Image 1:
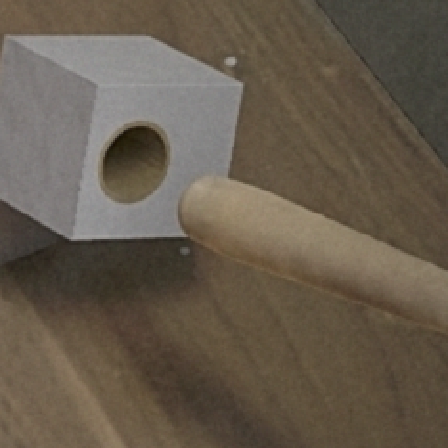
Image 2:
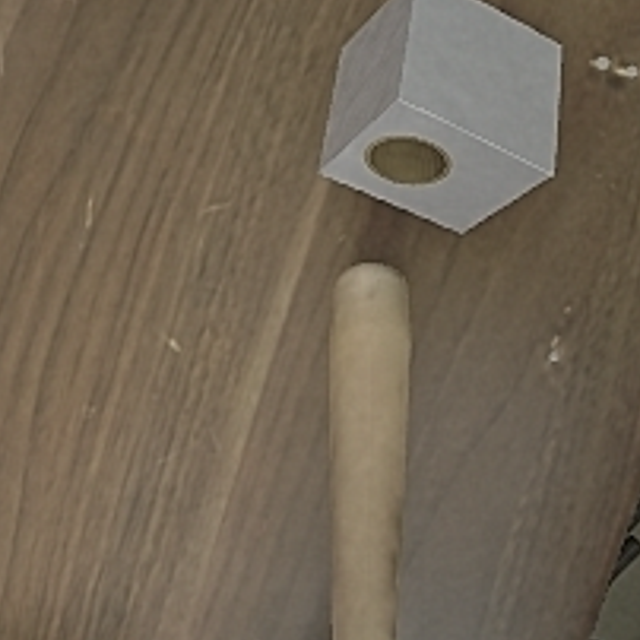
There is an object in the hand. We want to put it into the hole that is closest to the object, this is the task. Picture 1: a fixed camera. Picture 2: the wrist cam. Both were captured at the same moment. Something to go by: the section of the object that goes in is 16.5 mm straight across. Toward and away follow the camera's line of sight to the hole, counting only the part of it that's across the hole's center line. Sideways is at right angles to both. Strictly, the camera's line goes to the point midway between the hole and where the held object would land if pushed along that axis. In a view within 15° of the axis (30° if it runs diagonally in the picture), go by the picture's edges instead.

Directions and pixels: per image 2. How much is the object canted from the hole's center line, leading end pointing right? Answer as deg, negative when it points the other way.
-7

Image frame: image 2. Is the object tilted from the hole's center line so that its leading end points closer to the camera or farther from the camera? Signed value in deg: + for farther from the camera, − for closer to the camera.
0

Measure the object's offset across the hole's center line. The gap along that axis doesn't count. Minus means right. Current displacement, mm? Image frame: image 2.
4.2 mm

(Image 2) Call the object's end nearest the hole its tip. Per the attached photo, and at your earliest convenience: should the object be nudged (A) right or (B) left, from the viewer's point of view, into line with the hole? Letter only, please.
A

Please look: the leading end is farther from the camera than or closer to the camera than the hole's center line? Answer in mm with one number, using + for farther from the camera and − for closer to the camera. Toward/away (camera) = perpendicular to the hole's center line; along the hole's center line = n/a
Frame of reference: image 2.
-2.7

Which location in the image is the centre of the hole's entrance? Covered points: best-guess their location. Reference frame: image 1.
[134, 162]

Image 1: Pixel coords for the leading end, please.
[196, 204]

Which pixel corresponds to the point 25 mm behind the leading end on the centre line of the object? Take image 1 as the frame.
[272, 234]

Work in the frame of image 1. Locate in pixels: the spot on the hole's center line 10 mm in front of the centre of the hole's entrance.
[158, 175]

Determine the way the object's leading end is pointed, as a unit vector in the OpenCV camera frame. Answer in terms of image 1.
[-0.62, -0.27, 0.74]

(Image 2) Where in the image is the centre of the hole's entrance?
[407, 161]

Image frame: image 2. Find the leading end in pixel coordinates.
[371, 273]

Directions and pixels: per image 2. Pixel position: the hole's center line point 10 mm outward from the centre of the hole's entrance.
[402, 196]

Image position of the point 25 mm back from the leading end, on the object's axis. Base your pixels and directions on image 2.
[369, 381]

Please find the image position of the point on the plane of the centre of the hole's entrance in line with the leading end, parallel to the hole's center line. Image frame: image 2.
[390, 151]

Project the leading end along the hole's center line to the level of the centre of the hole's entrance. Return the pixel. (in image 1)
[117, 160]

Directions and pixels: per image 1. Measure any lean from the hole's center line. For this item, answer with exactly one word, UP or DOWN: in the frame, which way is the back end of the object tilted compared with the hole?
UP

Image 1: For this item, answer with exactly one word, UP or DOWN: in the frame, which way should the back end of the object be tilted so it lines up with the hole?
DOWN
